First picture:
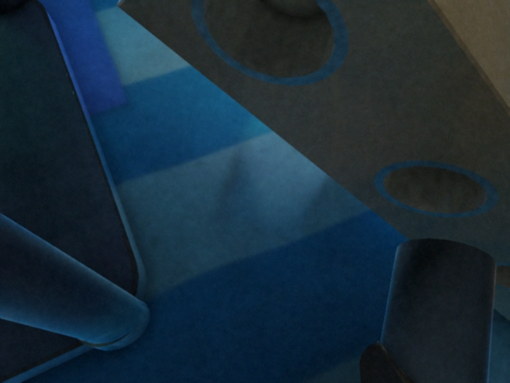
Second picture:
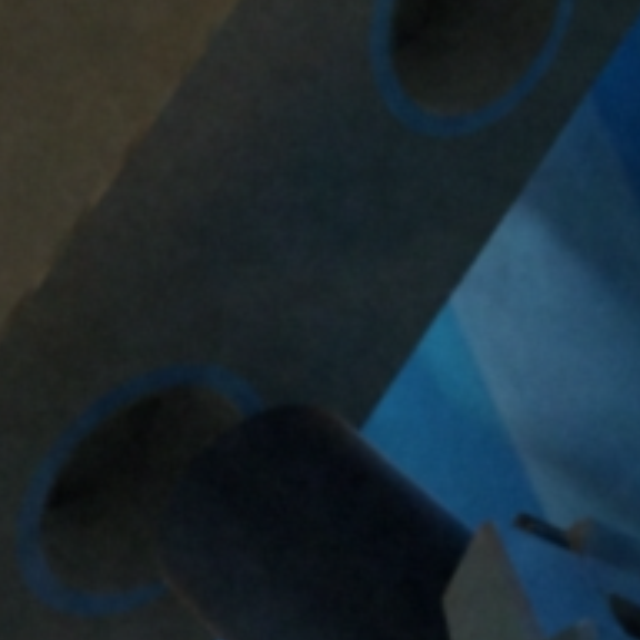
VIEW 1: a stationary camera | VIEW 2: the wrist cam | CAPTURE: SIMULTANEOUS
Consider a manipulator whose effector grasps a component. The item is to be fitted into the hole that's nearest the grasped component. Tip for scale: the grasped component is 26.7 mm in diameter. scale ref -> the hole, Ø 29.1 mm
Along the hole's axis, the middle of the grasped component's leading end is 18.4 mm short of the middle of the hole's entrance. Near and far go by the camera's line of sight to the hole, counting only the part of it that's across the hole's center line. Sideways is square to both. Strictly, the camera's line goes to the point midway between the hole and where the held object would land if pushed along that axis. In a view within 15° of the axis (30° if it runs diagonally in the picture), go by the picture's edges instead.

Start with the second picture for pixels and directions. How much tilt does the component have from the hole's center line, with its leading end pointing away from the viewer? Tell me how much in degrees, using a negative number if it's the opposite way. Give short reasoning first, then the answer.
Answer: Leading end at (262, 507)
20 mm back along its center line: (362, 602)
If it were straight, that would be at (372, 600)
The difference has a component of 5.5 px toward the viewer
At about 5.25 px/mm, that's 5.5 / 5.25 = 1.0 mm
Its rear end leans asin(1.0 / 20) = 3° that way, so its leading end points away from the viewer
So: 3
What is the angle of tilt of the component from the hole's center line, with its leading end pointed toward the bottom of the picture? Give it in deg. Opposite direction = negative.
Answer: -2
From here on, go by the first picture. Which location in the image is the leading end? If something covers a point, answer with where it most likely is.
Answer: (444, 259)
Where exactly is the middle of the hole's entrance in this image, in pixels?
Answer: (432, 191)
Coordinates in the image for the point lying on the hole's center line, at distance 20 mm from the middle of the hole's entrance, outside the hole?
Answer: (420, 253)
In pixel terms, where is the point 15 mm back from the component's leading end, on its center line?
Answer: (437, 309)
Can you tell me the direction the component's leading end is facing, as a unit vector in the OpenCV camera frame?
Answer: [0.29, -0.86, 0.43]
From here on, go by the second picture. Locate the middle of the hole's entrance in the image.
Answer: (150, 491)
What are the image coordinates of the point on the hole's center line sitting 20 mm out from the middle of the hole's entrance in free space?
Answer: (246, 576)
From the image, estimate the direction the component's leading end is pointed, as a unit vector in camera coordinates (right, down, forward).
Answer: [-0.67, -0.41, 0.62]
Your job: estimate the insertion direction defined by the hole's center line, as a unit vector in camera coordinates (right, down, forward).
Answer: [-0.71, -0.41, 0.57]
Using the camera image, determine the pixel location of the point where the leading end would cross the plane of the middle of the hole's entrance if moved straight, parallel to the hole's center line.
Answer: (172, 431)
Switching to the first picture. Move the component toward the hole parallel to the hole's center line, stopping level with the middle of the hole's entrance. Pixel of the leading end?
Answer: (453, 202)
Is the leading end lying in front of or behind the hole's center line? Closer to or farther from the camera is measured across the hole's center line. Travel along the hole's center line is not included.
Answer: Behind
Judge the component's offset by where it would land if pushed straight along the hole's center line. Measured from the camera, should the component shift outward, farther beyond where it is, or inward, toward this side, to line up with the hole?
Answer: Inward
